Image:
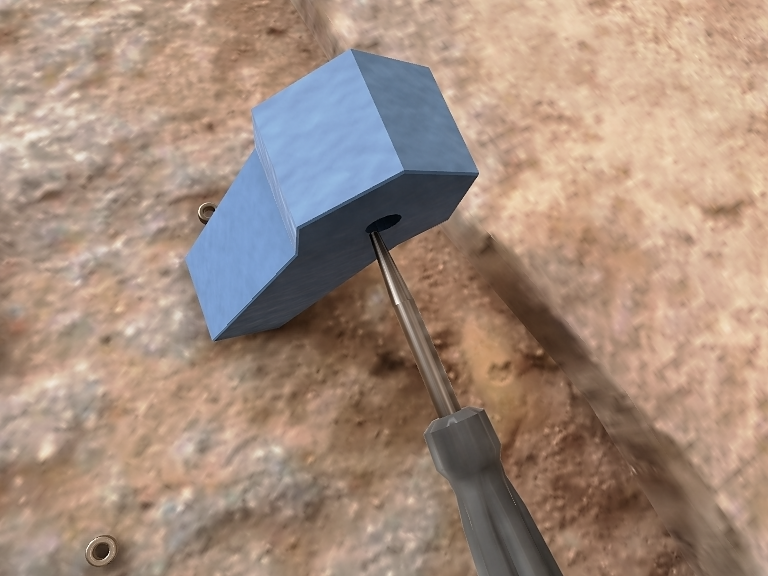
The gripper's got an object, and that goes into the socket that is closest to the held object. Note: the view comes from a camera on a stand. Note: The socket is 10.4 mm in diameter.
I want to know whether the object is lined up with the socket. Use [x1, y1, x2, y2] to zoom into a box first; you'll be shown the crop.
[270, 150, 430, 310]
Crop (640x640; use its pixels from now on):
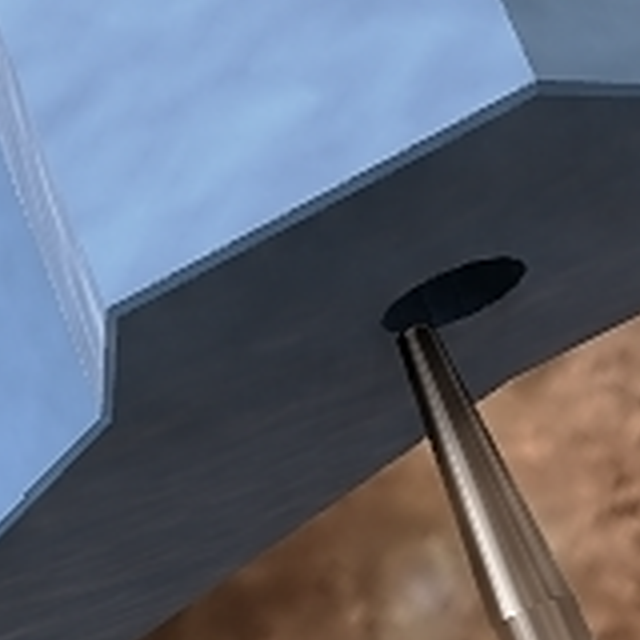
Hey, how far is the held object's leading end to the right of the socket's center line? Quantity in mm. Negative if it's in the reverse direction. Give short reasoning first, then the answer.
Leading end at (413, 330), socket at (453, 296)
Gap along the axis ≈ 0.6 mm
Pushed straight in, it lands at (409, 322)
Its miss has a component of 50.7 px to the left
Scale that way ≈ 15.05 px/mm
Offset = 50.7 / 15.05 = 3.4 mm
Answer: -3.4
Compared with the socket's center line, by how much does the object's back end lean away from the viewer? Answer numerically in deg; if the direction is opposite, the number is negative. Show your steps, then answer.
If it were straight, the object would be seen about 72° from end-on
It's seen about 73° from end-on
Its back end leans 73 - 72 = 1° away from the viewer, so its leading end points toward the viewer
Answer: 1
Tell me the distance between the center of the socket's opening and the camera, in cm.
14.6 cm
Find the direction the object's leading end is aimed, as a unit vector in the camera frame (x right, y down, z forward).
[-0.38, -0.90, 0.20]
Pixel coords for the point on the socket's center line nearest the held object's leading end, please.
(457, 304)
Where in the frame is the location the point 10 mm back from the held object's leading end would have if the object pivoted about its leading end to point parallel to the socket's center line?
(469, 464)
